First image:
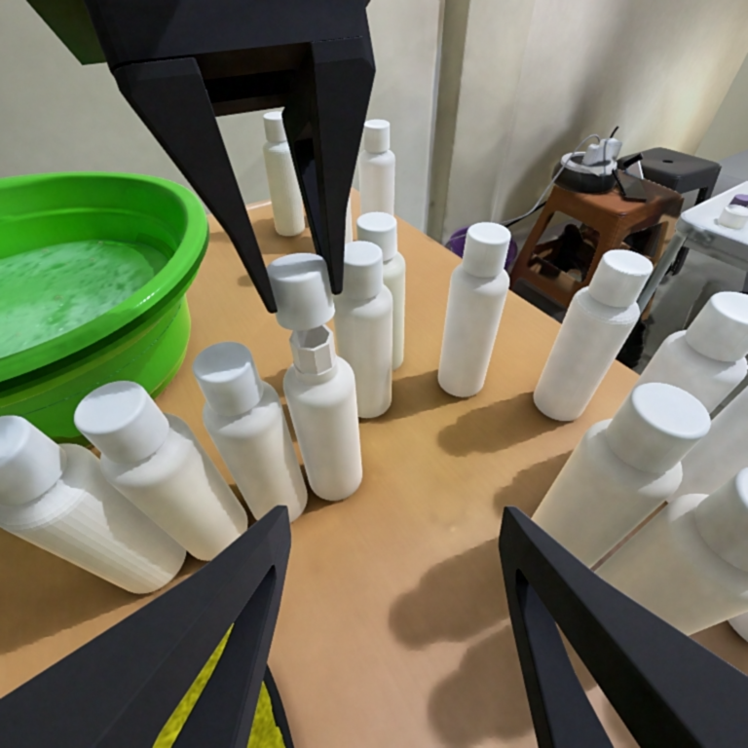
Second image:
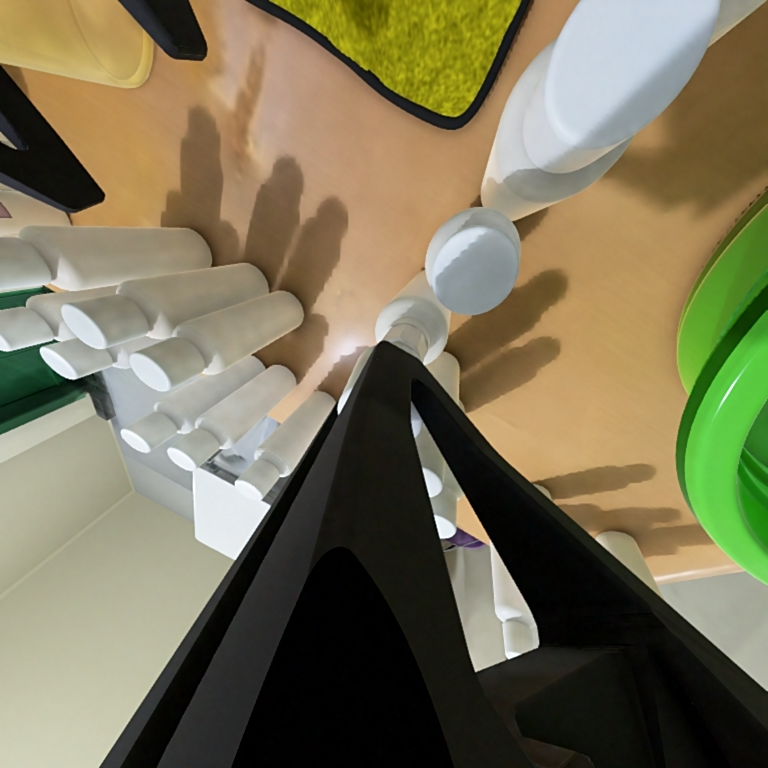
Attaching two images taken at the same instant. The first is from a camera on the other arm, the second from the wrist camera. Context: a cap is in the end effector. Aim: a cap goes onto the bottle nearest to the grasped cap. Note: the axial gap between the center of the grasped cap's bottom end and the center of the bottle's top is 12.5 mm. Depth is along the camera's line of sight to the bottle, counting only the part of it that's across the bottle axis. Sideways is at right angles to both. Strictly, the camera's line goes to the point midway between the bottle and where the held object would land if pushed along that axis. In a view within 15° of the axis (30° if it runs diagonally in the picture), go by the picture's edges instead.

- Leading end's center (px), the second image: (390, 374)
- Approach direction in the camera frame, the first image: [0.02, 0.69, 0.73]
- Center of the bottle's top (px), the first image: (311, 336)
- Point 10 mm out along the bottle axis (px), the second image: (391, 372)
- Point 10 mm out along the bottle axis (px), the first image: (307, 318)
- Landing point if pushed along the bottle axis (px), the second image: (398, 359)
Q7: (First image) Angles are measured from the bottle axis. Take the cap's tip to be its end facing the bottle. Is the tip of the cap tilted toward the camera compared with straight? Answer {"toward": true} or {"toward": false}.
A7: {"toward": true}
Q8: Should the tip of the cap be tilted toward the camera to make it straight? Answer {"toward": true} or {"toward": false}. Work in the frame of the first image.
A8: {"toward": false}
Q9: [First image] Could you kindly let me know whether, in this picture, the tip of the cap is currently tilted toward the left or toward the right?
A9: The tip is tilted toward the right.
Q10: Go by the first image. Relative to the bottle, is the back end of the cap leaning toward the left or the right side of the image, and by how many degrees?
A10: Toward the left side, 2 degrees
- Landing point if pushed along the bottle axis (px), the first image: (309, 336)
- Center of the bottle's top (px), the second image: (397, 360)
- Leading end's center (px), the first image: (305, 314)
